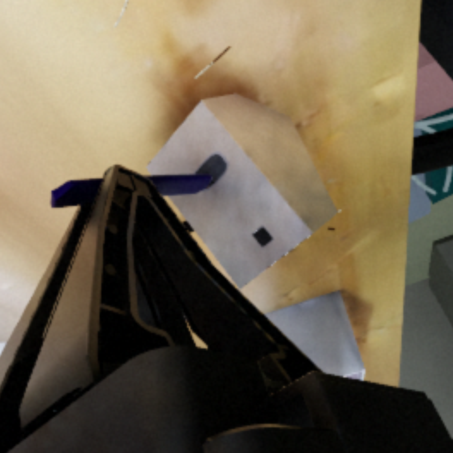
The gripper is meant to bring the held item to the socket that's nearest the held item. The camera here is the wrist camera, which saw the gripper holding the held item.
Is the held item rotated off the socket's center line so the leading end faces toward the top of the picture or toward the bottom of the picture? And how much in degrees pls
9.7° down

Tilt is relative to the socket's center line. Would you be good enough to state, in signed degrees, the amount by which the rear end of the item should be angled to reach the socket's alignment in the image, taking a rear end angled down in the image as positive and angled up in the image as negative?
+9.7°

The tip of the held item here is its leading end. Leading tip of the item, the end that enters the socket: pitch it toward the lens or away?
Toward the lens

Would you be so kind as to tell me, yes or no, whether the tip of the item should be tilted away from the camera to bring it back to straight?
No

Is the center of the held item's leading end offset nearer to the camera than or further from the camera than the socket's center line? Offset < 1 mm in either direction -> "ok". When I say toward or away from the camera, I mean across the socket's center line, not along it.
Further

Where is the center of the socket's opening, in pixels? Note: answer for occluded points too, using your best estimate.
(210, 172)

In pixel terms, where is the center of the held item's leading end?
(206, 183)

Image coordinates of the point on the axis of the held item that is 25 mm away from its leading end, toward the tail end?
(170, 186)

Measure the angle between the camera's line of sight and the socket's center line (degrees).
34.4

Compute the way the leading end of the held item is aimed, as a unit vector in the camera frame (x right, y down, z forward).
[0.56, -0.02, 0.83]

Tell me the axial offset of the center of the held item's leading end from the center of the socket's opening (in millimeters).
0.2

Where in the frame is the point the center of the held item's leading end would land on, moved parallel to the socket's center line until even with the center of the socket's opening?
(206, 183)
